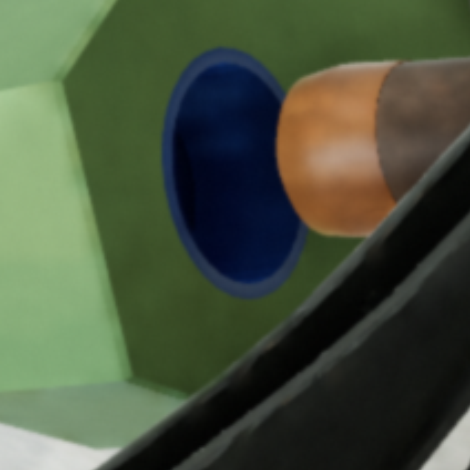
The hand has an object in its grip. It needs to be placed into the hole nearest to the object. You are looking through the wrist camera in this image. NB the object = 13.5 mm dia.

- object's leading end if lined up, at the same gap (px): [317, 160]
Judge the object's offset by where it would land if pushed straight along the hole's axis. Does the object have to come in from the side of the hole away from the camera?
No
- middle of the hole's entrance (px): [240, 172]
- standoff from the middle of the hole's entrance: 7.6 mm
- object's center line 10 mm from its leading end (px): [412, 142]
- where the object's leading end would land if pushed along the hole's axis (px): [227, 169]
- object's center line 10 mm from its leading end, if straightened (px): [412, 140]
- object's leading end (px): [304, 157]
